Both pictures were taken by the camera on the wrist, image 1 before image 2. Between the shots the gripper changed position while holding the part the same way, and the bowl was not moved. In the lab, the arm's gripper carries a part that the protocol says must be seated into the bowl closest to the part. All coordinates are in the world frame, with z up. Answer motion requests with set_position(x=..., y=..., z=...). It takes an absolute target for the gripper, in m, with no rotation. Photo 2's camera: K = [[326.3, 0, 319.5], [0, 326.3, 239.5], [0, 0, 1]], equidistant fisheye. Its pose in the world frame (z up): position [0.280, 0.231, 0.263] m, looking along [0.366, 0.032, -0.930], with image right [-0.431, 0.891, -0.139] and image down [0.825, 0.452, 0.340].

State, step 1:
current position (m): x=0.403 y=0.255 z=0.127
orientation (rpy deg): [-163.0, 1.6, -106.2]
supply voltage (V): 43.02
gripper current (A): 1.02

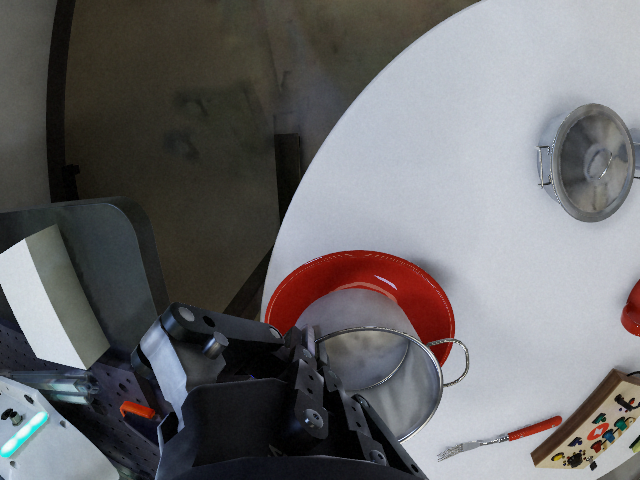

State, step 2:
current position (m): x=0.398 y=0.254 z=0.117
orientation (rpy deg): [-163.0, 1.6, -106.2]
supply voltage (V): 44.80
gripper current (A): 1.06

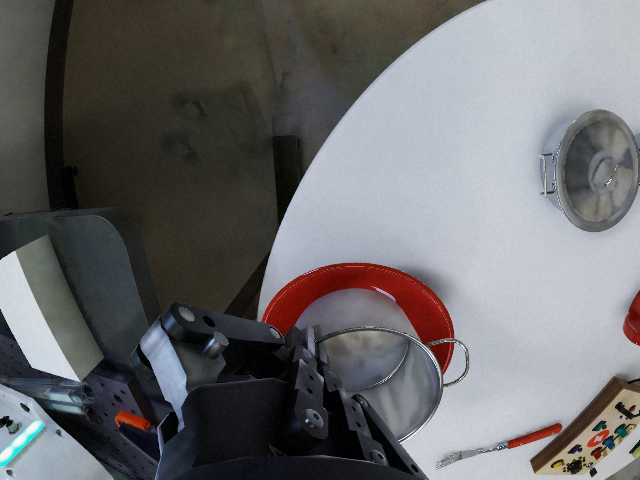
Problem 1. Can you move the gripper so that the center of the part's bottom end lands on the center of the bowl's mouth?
set_position(x=0.416, y=0.266, z=0.102)

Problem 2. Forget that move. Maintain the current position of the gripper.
set_position(x=0.398, y=0.254, z=0.117)

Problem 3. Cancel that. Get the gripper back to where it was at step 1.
set_position(x=0.403, y=0.255, z=0.127)
